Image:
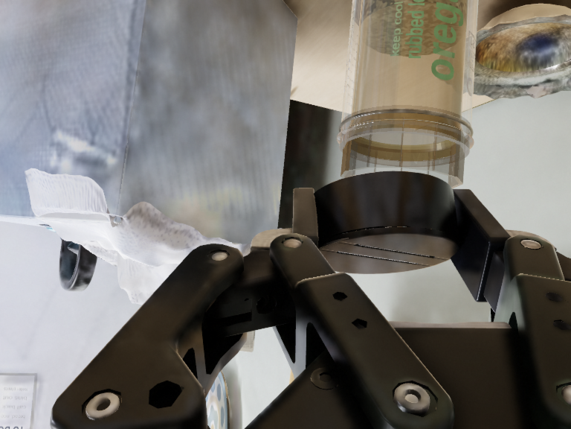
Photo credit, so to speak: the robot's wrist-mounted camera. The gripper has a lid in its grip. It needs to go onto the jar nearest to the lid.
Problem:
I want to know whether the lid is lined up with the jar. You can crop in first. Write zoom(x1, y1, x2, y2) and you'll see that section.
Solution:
zoom(180, 10, 490, 320)
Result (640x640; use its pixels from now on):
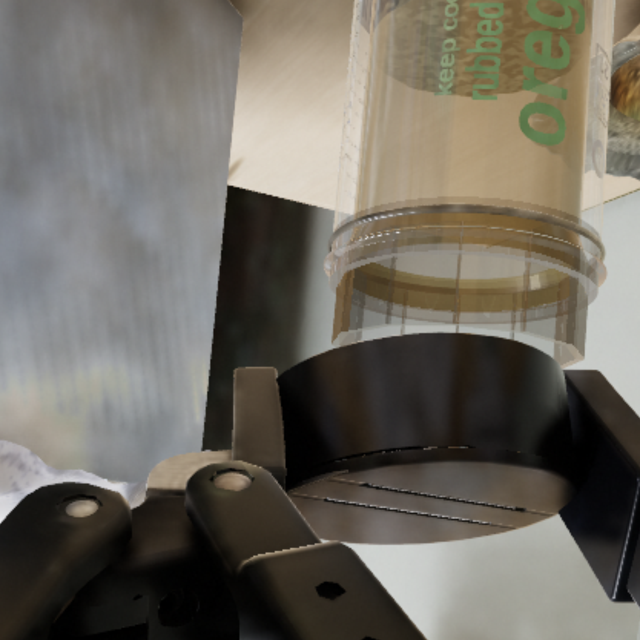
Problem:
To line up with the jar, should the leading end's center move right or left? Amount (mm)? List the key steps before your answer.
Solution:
Leading end at (409, 396), jar at (453, 352)
Gap along the axis ≈ 10.1 mm
Pushed straight on, it lands at (414, 338)
Its miss has a component of 40.2 px left
Scale that way ≈ 5.86 px/mm
Offset = 40.2 / 5.86 = 6.9 mm
Answer: right, 6.9 mm
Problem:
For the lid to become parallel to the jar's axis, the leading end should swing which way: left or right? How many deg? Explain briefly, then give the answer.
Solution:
Leading end at (409, 396)
10 mm back along its center line: (414, 452)
If it were straight, that would be at (404, 455)
The difference has a component of 9.8 px right
At about 6.1 px/mm, that's 9.8 / 6.1 = 1.6 mm
Its tail end leans asin(1.6 / 10) = 9° that way, so its leading end points left
Answer: right, 9 degrees
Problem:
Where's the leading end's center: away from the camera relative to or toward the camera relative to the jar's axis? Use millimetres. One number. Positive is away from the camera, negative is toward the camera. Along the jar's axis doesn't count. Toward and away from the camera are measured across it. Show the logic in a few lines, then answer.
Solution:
Leading end at (409, 396), jar at (453, 352)
Gap along the axis ≈ 10.1 mm
Pushed straight on, it lands at (414, 338)
Its miss has a component of 11.0 px toward the camera
Scale that way ≈ 1.22 px/mm
Offset = 11.0 / 1.22 = 9.0 mm
Answer: -9.0
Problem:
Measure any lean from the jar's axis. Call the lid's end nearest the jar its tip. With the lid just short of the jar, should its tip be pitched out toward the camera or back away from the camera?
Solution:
Out toward the camera
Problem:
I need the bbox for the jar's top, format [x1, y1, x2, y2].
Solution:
[333, 323, 583, 376]
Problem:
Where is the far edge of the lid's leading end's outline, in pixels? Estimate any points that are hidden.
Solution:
(413, 445)
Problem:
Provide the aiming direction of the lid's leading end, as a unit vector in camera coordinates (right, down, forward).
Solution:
[-0.01, -0.93, 0.36]
